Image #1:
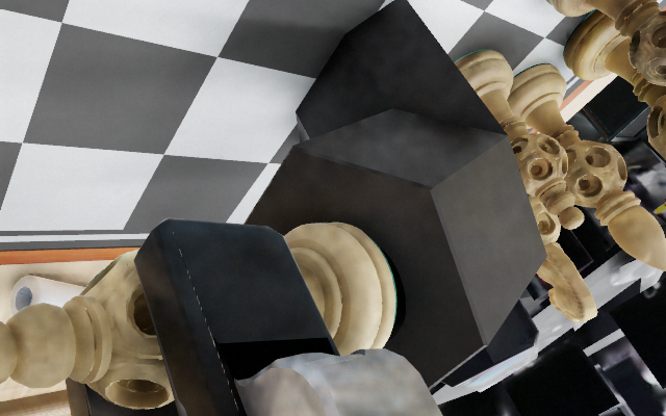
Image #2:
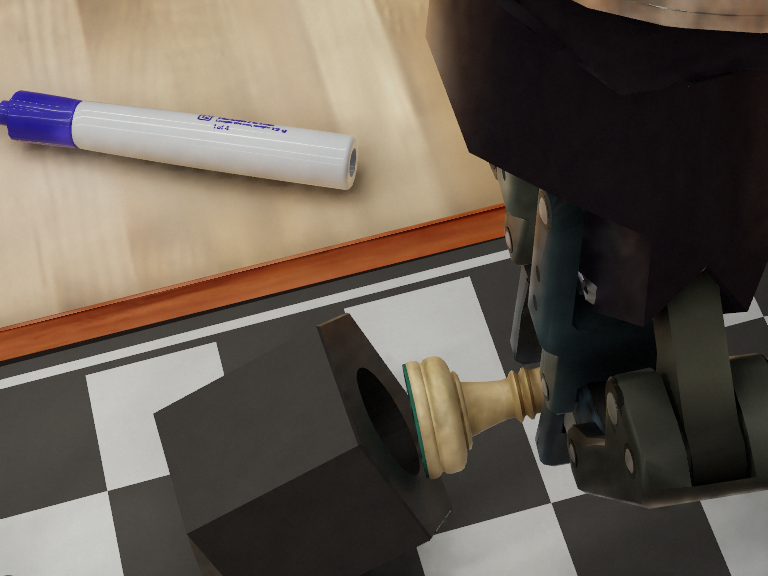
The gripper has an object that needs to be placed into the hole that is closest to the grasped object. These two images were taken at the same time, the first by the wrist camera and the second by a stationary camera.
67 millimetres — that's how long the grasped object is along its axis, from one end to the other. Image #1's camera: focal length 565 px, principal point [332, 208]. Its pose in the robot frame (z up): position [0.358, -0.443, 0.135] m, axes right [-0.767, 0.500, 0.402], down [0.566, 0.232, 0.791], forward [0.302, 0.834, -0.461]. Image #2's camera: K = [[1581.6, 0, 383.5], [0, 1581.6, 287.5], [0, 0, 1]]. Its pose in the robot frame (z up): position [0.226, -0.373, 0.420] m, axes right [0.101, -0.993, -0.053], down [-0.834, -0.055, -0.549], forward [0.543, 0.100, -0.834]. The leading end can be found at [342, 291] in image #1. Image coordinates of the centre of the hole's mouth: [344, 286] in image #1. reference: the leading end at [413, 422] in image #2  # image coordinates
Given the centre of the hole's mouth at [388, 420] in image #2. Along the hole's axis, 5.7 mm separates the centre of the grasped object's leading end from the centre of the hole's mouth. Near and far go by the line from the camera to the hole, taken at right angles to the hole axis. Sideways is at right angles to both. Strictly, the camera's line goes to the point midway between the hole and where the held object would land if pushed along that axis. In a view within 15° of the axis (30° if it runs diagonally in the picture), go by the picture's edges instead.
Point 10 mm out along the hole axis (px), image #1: [317, 307]
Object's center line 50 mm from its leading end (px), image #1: [97, 332]
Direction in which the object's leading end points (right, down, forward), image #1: [0.67, 0.00, 0.74]
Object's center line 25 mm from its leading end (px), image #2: [518, 398]
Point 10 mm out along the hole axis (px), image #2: [425, 401]
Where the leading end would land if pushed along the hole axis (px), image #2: [391, 433]
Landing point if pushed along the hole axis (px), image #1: [357, 279]

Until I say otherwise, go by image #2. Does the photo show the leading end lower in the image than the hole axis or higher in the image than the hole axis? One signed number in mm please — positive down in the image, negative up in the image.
3

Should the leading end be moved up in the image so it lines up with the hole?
Yes

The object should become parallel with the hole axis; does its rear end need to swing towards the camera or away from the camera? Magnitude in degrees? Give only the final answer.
Towards, 13 degrees

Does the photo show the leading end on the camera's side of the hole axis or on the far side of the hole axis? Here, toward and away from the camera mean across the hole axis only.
Camera's side

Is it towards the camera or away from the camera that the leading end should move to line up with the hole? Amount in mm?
Away, 3 mm

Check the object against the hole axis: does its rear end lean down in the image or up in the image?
Down

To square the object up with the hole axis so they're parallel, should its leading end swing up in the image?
No
